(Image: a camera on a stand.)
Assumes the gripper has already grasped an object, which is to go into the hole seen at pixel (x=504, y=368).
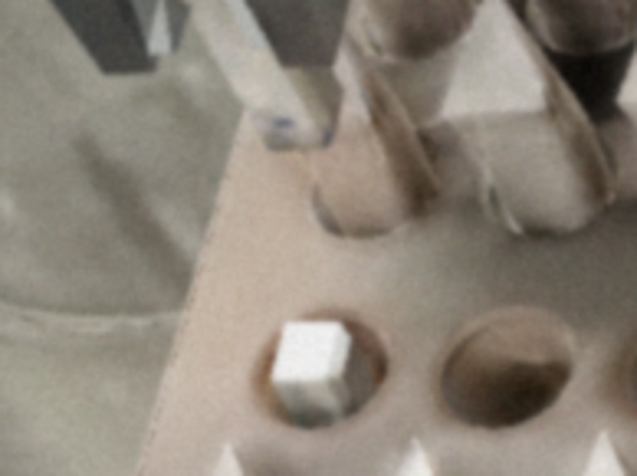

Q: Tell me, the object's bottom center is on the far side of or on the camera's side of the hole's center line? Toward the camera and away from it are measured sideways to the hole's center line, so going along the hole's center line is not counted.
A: Far side
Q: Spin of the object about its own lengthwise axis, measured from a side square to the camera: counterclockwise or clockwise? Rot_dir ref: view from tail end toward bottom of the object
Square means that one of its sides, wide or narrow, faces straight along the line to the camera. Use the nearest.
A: Clockwise
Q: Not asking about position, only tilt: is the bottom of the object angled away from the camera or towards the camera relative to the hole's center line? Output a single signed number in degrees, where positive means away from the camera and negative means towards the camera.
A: 4
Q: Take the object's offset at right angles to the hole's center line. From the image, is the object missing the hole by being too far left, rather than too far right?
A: Yes
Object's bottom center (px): (310, 119)
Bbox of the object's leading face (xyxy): [269, 87, 350, 151]
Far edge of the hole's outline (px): (481, 320)
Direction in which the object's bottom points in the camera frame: [0.33, 0.53, 0.78]
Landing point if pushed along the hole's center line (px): (413, 326)
